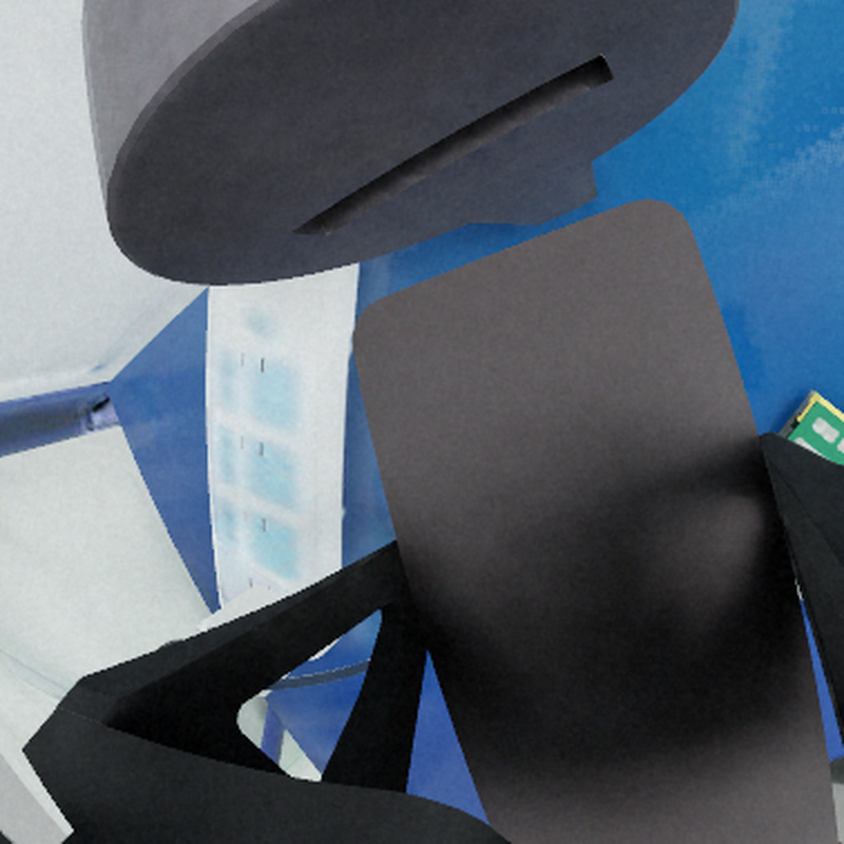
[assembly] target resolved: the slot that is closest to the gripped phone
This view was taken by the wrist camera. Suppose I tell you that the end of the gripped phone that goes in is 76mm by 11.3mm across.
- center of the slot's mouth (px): (444, 153)
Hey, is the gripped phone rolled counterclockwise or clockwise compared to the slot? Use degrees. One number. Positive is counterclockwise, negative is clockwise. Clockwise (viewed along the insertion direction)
-1
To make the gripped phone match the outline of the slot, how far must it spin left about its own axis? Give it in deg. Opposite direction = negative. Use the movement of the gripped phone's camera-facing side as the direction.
1
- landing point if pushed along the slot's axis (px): (457, 148)
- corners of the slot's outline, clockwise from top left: (290, 232), (602, 54), (613, 78), (327, 236)
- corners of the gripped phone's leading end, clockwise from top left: (360, 306), (653, 193), (660, 211), (387, 313)
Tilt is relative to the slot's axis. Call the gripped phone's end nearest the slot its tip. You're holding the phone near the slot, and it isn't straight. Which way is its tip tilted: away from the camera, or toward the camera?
away
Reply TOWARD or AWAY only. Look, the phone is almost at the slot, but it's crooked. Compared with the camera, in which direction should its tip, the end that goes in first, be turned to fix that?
TOWARD
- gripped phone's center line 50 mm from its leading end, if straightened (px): (599, 476)
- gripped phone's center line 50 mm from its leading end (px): (569, 494)
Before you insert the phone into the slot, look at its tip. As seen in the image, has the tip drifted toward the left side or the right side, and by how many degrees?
The right side, 8 degrees
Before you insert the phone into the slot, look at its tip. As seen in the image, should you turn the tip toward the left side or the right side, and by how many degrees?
The left side, 8 degrees
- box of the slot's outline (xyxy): [290, 54, 613, 236]
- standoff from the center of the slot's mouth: 26.9 mm
